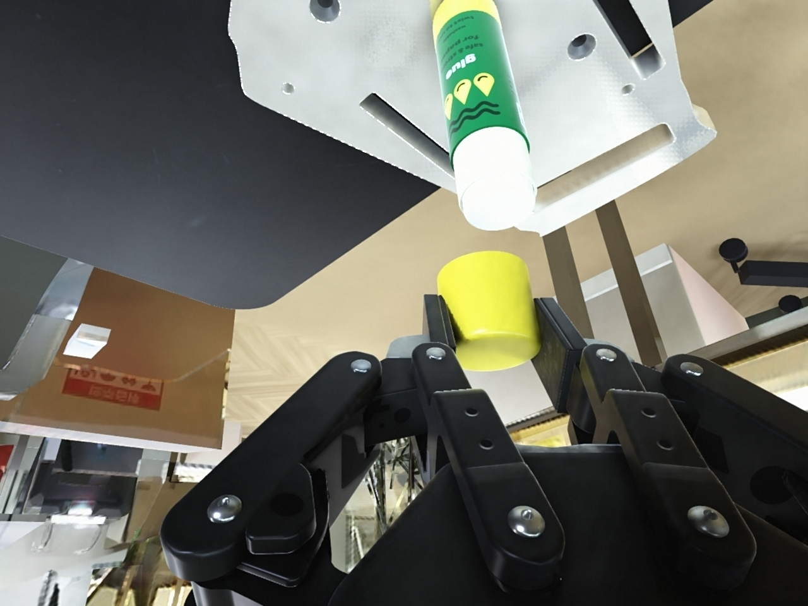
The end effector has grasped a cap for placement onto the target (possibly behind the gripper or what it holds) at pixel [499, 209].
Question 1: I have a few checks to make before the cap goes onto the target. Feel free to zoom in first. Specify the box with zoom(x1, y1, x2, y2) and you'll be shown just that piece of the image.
zoom(340, 100, 600, 360)
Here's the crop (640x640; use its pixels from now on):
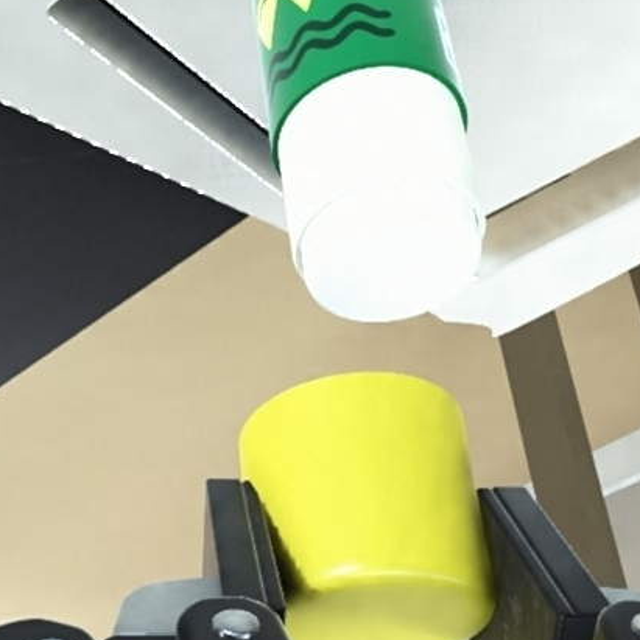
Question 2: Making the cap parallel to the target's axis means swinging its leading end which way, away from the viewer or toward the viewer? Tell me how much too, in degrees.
0°
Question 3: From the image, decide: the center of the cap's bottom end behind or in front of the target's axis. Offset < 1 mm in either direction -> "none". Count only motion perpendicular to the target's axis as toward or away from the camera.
Behind
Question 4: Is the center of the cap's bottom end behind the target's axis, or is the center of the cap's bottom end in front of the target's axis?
Behind
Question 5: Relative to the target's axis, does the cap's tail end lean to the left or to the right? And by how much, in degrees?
0°
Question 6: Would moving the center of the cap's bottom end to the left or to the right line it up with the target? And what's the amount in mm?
Right, 10 mm
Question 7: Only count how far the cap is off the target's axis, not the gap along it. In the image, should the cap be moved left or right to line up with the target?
Right
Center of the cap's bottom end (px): (349, 435)
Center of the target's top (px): (393, 271)
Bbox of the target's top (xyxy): [306, 210, 482, 324]
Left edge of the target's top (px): (305, 287)
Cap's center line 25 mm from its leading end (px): (371, 596)
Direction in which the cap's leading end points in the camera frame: [-0.04, -0.87, 0.50]
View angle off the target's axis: 51°
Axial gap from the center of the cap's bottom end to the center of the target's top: 20 mm
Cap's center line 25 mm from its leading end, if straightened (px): (373, 596)
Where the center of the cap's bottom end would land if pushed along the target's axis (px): (333, 324)
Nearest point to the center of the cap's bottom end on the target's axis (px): (414, 385)
